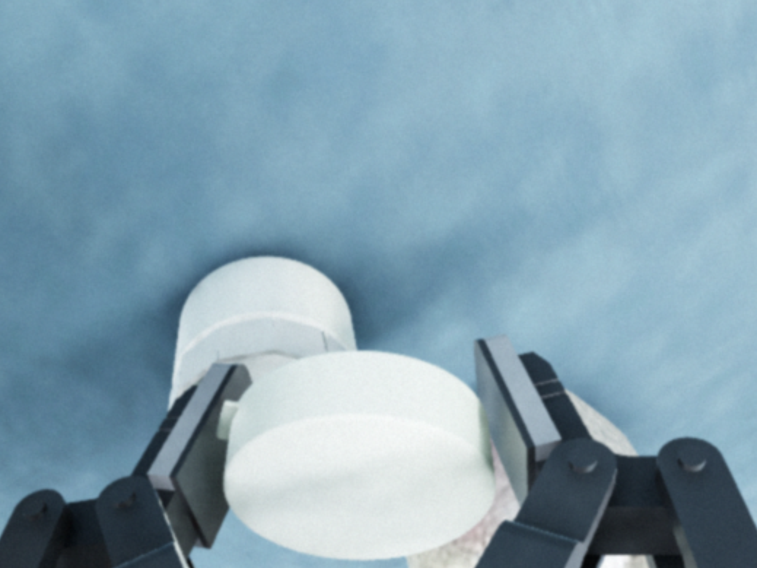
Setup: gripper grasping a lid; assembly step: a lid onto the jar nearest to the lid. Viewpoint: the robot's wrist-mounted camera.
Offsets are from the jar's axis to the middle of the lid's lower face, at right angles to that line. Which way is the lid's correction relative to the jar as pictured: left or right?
Left
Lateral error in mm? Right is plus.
20.7 mm
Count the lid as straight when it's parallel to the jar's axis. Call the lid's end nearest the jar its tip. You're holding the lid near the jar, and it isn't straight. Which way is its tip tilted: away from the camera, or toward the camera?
toward
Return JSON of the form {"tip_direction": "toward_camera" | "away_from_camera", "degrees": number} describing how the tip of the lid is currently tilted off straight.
{"tip_direction": "toward_camera", "degrees": 9}
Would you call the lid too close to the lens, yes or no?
Yes
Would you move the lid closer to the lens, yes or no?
No
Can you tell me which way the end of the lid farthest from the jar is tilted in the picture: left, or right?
Left
